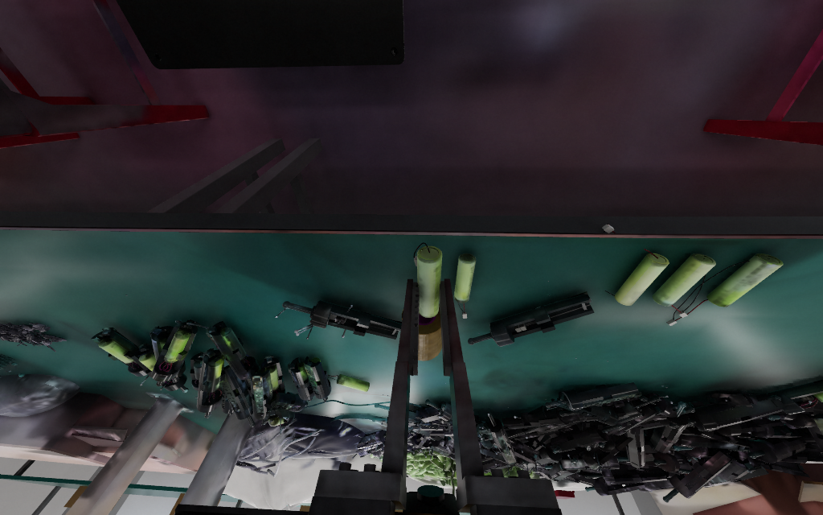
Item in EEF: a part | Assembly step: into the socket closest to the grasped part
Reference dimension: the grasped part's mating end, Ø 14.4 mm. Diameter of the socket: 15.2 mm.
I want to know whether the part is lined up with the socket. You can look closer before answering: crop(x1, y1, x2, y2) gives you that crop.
crop(380, 250, 480, 350)
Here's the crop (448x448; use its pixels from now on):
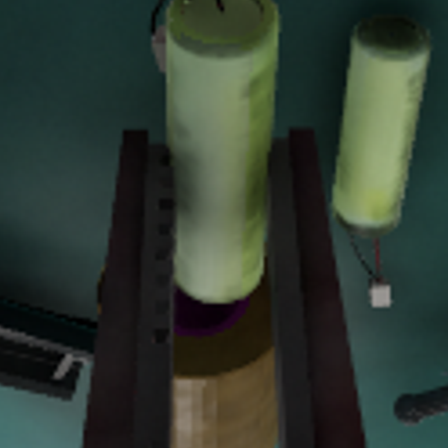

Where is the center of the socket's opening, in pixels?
[195, 290]

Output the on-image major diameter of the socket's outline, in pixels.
92 px

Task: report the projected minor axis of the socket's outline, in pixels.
76 px

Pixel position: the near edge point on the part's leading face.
[215, 308]

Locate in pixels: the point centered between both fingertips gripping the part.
[217, 163]

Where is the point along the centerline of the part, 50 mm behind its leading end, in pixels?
[221, 21]

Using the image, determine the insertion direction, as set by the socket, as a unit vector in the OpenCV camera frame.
[0.02, 0.75, 0.66]

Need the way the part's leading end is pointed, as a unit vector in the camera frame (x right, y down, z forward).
[0.03, 0.77, 0.63]

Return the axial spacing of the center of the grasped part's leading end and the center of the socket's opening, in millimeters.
10 mm

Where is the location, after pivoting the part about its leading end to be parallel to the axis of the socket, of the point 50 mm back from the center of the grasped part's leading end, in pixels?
[224, 28]

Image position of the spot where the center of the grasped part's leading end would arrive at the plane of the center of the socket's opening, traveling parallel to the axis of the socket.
[215, 309]

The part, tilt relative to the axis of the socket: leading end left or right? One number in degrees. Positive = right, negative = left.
0

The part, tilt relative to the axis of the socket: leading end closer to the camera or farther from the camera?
closer

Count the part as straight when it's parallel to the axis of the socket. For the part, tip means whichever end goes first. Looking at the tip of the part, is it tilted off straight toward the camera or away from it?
Toward

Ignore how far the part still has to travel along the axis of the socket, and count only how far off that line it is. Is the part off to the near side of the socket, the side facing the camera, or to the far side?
near

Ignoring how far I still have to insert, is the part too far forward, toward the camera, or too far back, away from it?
It's too far forward.
